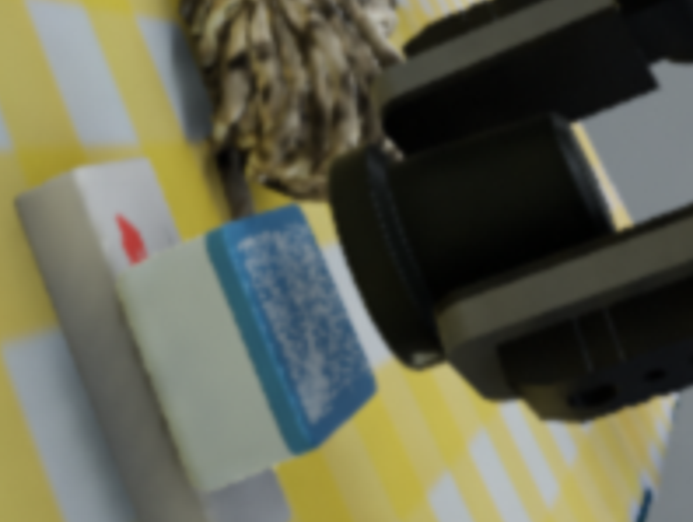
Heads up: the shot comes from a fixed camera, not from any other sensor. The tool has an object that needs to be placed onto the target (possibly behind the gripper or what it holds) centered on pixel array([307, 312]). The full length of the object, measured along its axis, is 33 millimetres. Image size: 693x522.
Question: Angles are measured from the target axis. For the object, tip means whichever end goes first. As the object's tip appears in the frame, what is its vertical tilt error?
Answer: Tip tilted up
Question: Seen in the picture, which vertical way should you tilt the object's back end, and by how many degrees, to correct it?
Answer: Up, 2.1°
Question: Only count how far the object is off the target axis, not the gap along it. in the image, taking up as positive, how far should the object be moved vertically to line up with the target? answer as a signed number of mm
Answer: -2.8 mm
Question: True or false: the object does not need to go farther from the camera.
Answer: False
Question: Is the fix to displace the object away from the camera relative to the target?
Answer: Yes
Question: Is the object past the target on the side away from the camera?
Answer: No
